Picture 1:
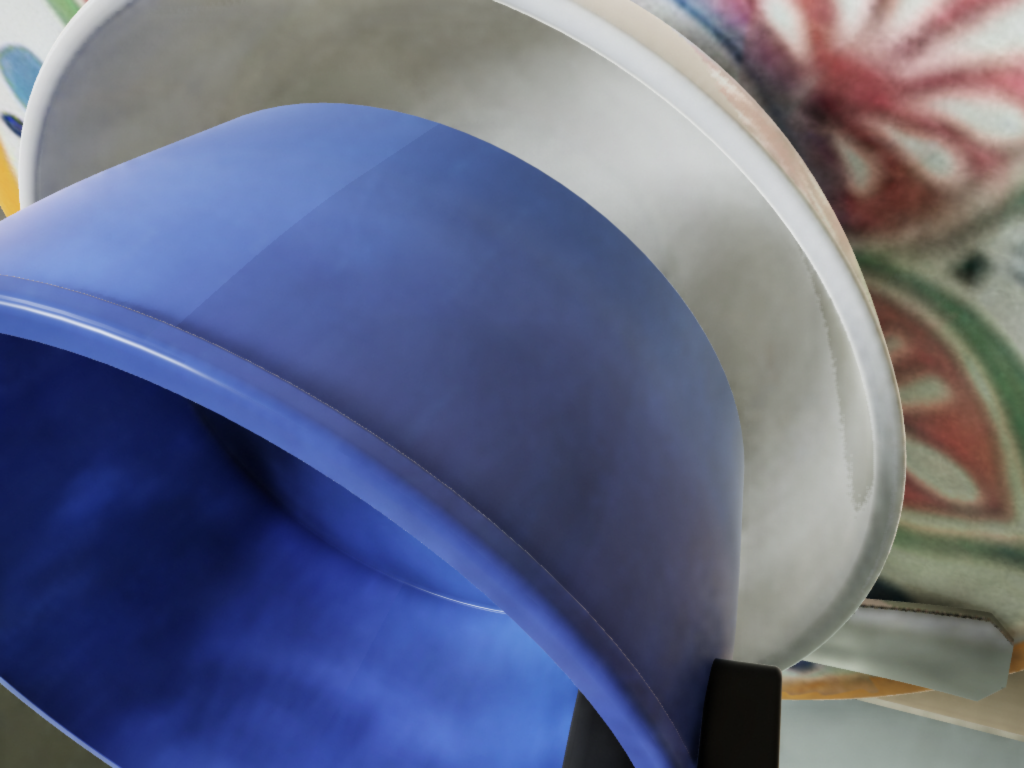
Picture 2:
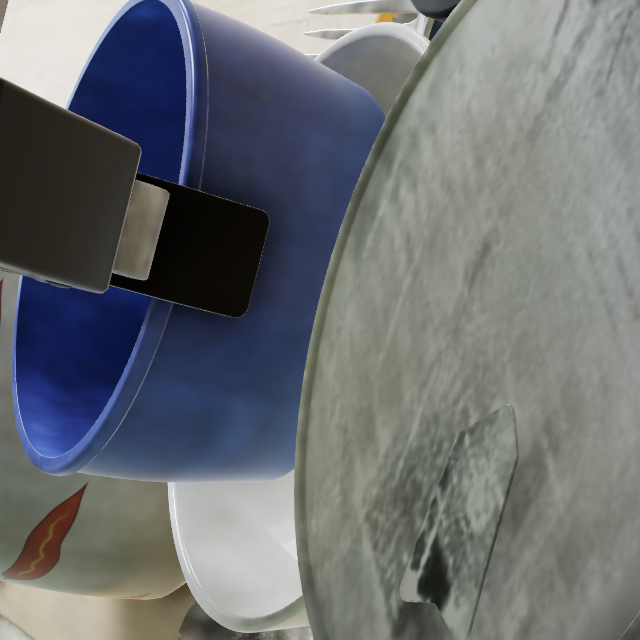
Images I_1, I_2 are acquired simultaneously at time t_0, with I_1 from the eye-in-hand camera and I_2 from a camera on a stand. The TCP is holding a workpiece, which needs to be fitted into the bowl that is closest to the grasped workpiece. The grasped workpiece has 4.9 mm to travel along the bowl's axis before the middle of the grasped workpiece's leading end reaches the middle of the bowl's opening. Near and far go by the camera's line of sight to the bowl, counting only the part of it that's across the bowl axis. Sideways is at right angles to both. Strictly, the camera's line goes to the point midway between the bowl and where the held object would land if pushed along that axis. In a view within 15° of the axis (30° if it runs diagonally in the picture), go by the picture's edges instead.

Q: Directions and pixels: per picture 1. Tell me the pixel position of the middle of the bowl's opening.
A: (414, 414)
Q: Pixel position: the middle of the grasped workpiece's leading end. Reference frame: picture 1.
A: (424, 399)
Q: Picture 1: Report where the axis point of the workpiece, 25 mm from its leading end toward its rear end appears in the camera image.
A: (338, 527)
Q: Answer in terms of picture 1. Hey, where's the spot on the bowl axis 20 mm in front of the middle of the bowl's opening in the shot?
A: (351, 505)
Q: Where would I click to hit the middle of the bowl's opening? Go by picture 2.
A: (300, 320)
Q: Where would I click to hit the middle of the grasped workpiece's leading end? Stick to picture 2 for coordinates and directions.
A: (300, 281)
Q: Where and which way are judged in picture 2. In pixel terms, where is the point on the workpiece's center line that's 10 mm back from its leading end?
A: (261, 271)
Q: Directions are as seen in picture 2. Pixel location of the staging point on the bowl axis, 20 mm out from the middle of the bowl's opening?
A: (222, 300)
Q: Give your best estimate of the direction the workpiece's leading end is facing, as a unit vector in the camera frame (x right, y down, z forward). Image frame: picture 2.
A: [0.89, 0.22, 0.40]
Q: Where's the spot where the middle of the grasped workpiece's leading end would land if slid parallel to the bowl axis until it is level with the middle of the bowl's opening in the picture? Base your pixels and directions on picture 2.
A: (319, 286)
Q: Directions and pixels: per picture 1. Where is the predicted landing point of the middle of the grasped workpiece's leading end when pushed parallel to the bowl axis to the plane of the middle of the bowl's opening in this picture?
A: (439, 378)
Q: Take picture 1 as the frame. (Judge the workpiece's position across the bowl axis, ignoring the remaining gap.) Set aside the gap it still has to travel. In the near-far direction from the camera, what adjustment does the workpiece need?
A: Move it farther from the camera.
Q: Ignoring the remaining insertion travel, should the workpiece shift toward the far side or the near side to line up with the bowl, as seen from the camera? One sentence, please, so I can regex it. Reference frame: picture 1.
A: It should shift toward the far side.
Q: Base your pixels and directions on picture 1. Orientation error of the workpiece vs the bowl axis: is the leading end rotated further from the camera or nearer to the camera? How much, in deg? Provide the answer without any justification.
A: Nearer, 1°
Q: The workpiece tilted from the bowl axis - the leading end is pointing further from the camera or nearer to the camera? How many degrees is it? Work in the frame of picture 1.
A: Nearer, 1°
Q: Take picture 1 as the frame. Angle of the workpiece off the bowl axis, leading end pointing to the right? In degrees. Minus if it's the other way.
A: -1
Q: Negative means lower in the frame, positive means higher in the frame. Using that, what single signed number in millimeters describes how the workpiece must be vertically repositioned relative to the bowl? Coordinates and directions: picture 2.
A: -9 mm
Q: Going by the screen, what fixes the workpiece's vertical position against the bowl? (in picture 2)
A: Bring it lower
